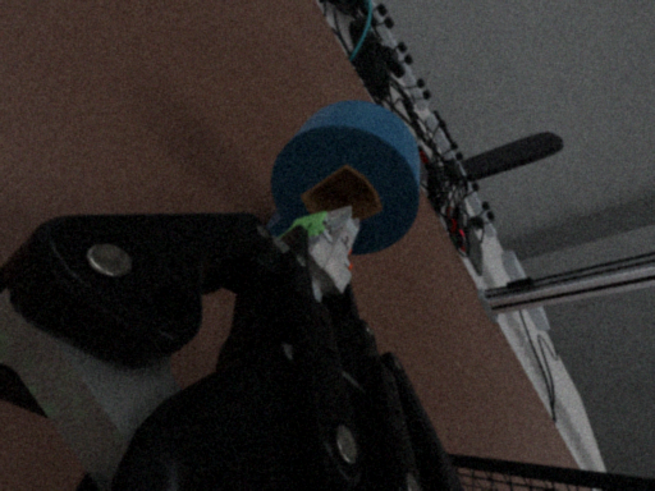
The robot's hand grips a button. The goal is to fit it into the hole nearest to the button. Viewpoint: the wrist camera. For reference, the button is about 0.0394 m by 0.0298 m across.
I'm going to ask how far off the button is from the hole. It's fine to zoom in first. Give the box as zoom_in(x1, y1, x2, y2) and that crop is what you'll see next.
zoom_in(250, 130, 420, 300)
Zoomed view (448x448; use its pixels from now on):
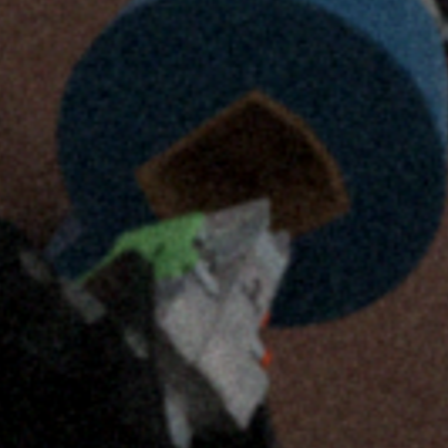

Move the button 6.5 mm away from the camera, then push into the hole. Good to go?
No. That move goes the wrong way. Tilt the button's back end 5° right and 6° towards the camera, pivoting on its leading end. Roll it 9° counterclockwise, as seen from its back end. Move the button 6.5 mm towards the camera. Then slide it straight in.

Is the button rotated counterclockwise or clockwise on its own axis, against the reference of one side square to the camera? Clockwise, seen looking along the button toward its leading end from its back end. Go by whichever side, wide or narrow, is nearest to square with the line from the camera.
clockwise

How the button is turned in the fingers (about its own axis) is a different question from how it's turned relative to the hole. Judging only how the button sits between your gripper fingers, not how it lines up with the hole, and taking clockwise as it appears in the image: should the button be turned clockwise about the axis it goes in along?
No

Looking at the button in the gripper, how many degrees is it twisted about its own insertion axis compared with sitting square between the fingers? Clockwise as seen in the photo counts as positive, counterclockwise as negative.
7°
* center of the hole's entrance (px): (239, 190)
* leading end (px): (220, 230)
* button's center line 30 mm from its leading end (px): (170, 322)
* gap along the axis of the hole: 8.6 mm
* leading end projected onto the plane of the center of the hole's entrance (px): (228, 209)
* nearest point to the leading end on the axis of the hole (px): (231, 211)
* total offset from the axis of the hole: 6.5 mm
